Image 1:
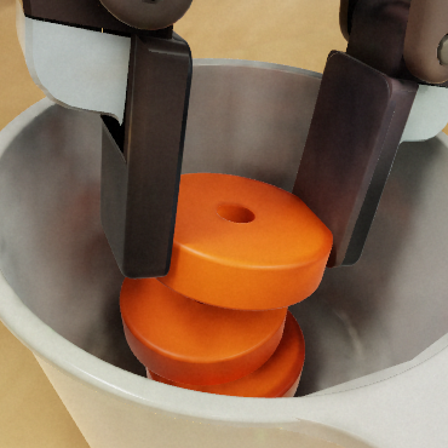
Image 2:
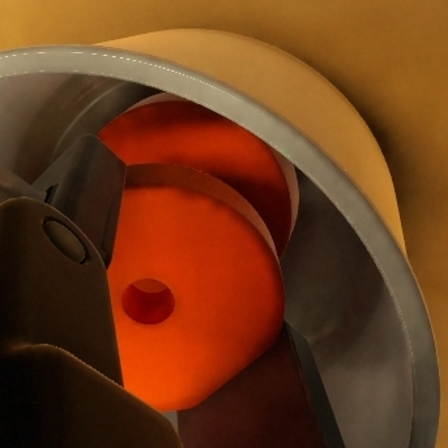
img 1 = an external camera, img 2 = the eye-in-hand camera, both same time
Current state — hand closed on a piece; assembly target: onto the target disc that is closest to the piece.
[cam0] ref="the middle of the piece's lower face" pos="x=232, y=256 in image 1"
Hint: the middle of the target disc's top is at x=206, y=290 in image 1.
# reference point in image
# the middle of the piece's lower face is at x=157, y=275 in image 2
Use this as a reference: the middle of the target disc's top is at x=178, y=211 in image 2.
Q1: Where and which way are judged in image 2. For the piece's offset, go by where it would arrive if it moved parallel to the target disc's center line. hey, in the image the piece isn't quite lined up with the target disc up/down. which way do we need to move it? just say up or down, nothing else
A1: up
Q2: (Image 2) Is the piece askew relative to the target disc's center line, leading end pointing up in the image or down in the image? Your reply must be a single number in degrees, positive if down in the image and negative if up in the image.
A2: -1.1
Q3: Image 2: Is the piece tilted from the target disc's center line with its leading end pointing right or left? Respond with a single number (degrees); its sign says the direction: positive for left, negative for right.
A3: 15.7
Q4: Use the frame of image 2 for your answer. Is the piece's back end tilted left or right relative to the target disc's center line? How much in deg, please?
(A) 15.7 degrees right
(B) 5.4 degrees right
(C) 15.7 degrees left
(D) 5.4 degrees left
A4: A
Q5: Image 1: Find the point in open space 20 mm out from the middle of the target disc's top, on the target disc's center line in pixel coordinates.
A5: x=207, y=223
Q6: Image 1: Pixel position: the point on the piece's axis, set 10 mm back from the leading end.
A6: x=241, y=212
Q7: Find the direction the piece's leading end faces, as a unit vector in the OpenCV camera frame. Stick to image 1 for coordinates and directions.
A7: [-0.26, 0.81, 0.53]
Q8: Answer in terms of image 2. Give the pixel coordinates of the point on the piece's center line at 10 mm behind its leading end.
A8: x=155, y=307
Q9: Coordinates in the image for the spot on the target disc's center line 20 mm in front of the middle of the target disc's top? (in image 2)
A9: x=140, y=259
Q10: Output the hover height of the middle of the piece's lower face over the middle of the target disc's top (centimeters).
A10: 1.31 cm
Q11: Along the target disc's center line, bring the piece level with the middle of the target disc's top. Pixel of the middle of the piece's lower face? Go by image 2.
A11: x=180, y=242
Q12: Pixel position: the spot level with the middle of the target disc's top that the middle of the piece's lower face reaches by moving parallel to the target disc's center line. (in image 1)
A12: x=230, y=298
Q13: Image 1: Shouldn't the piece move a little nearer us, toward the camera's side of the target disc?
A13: No
